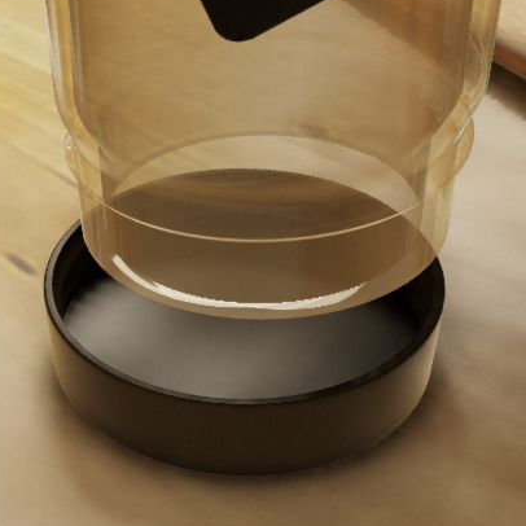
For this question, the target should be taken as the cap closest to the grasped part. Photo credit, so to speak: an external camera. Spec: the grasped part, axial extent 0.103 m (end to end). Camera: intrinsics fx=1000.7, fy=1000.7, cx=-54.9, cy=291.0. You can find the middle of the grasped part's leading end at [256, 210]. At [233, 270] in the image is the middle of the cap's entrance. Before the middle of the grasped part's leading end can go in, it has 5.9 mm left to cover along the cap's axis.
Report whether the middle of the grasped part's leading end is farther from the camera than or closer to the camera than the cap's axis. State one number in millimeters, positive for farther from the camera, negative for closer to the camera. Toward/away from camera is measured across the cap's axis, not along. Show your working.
Bottom at [256, 210], cap at [233, 270]
Gap along the axis ≈ 5.9 mm
Pushed straight in, it lands at [255, 247]
Its miss has a component of 23.0 px farther from the camera
Scale that way ≈ 4.63 px/mm
Offset = 23.0 / 4.63 = 5.0 mm
Final answer: 5.0

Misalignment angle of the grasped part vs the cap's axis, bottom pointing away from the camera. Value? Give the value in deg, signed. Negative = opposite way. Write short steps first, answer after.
If it were straight, the grasped part would be seen about 55° from end-on
It's seen about 57° from end-on
Its upper end leans 57 - 55 = 2° farther from the camera, so its bottom points closer to the camera
Final answer: -2

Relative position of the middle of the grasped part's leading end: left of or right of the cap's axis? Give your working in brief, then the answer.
Bottom at [256, 210], cap at [233, 270]
Gap along the axis ≈ 5.9 mm
Pushed straight in, it lands at [255, 247]
Its miss has a component of 20.9 px right
Scale that way ≈ 7.99 px/mm
Offset = 20.9 / 7.99 = 2.6 mm
Final answer: right
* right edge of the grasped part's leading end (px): [447, 208]
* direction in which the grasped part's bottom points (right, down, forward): [0.17, 0.79, 0.59]
